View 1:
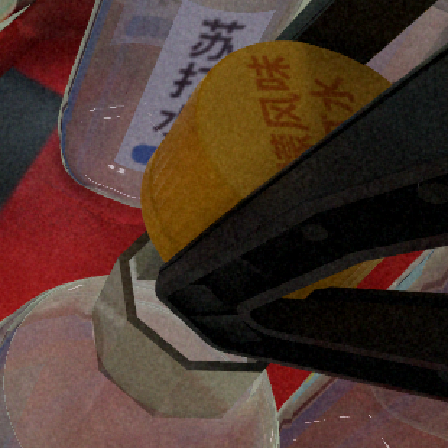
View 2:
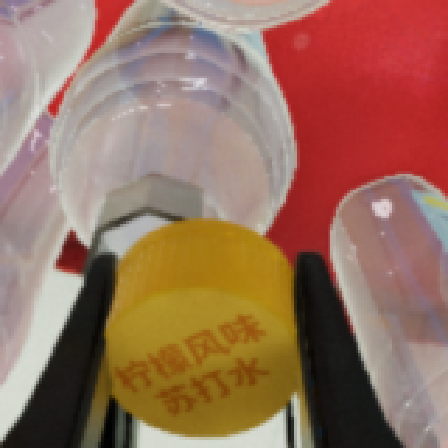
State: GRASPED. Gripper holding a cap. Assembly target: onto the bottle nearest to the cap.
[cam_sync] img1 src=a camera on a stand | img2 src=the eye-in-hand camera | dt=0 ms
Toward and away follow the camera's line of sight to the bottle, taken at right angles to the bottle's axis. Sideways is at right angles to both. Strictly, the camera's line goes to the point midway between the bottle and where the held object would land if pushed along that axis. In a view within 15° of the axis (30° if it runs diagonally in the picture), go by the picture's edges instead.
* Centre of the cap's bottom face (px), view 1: (253, 215)
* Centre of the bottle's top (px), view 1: (209, 291)
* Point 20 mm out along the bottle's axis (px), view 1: (264, 209)
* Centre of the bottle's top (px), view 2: (153, 272)
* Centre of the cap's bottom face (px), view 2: (204, 299)
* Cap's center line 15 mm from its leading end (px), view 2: (201, 355)
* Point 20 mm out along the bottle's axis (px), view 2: (143, 336)
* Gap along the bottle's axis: 7 mm
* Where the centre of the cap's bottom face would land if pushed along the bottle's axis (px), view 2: (205, 278)
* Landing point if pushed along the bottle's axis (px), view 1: (234, 244)
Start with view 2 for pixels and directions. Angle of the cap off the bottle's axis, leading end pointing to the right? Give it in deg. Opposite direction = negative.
0.9
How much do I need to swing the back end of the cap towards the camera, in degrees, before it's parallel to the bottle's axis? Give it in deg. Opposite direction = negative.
2.9
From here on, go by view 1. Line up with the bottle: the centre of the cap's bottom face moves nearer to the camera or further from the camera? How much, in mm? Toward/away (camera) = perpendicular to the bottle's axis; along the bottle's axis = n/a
Nearer, 9 mm
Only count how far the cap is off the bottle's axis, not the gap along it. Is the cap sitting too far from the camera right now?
Yes
